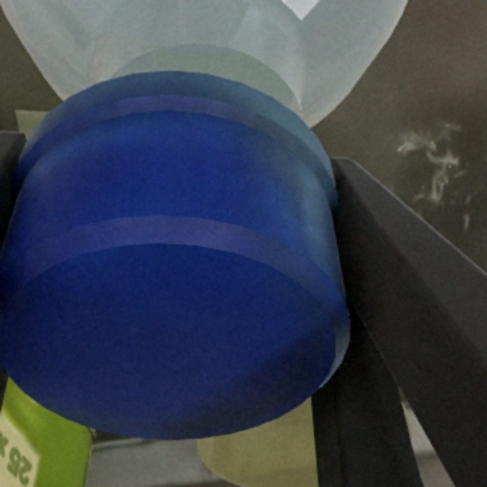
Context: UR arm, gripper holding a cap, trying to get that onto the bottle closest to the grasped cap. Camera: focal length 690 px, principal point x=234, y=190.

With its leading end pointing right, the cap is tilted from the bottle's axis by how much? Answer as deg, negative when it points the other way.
0
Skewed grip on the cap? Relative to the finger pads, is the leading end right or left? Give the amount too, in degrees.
right, 1°
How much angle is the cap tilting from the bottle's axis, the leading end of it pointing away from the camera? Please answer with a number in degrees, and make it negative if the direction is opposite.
-1
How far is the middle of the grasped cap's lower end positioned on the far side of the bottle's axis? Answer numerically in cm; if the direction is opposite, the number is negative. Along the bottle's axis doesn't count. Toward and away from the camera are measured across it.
0.17
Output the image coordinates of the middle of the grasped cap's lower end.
x=177, y=205
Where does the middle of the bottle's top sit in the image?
x=197, y=138
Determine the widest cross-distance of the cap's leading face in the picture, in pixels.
318 px
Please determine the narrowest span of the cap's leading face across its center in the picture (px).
232 px
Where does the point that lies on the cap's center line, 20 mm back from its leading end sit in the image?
x=168, y=357
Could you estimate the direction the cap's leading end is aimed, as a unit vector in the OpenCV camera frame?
[-0.02, -0.68, 0.74]
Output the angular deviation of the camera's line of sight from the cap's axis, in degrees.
44°
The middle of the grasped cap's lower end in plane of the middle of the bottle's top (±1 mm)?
no
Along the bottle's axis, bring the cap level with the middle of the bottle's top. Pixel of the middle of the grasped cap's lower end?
x=180, y=148
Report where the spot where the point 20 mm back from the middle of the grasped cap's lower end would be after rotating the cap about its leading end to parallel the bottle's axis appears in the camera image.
x=168, y=356
